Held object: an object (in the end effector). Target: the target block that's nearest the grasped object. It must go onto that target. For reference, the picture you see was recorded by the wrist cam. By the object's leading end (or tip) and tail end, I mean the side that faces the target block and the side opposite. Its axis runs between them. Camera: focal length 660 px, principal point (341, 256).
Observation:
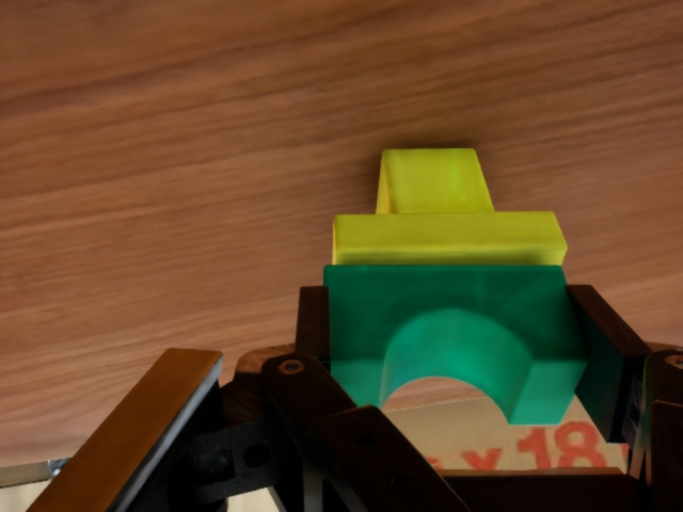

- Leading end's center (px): (436, 299)
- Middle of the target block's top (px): (446, 286)
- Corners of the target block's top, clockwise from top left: (335, 251), (571, 246), (543, 317), (333, 322)
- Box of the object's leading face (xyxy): [322, 262, 562, 332]
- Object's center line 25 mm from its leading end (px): (448, 379)
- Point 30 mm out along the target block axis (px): (466, 381)
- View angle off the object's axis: 51.0 deg
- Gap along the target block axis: 3.6 mm
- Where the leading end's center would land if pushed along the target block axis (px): (434, 289)
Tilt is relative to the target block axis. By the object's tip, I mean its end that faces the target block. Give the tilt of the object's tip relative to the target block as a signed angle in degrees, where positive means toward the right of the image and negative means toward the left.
+1.8°
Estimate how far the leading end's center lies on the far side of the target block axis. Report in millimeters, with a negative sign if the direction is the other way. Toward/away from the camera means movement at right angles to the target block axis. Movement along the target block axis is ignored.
0.3
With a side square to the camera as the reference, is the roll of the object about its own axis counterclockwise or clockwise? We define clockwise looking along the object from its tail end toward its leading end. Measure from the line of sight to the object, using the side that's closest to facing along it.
Clockwise
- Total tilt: 1.9 deg
